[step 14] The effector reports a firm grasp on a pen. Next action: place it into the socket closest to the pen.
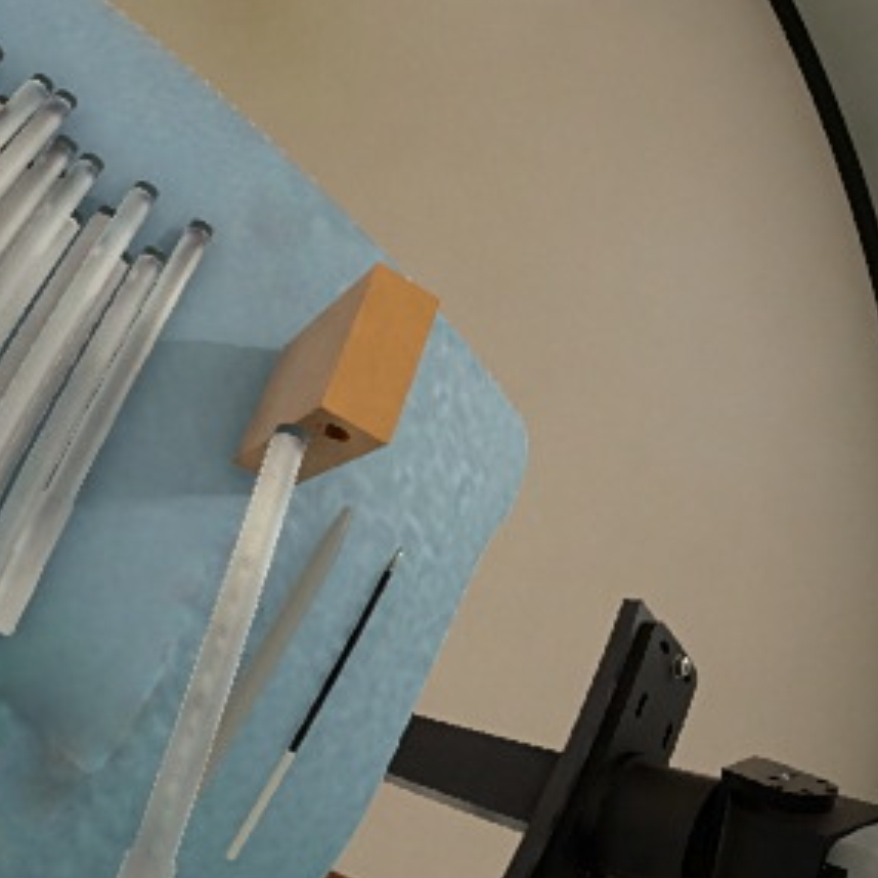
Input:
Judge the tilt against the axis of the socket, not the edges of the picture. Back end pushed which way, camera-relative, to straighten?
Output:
Away from the camera.
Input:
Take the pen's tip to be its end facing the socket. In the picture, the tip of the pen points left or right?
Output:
left
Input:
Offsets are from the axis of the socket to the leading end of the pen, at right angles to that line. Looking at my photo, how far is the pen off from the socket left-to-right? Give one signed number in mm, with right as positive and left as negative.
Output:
-10 mm
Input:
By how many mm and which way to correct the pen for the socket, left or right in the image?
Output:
10 mm right
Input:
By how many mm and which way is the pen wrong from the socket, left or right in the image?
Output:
10 mm left
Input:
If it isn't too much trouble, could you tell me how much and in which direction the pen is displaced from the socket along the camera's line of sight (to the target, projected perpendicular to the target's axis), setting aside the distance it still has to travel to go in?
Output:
6 mm toward the camera
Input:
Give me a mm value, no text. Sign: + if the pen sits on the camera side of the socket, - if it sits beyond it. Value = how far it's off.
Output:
6
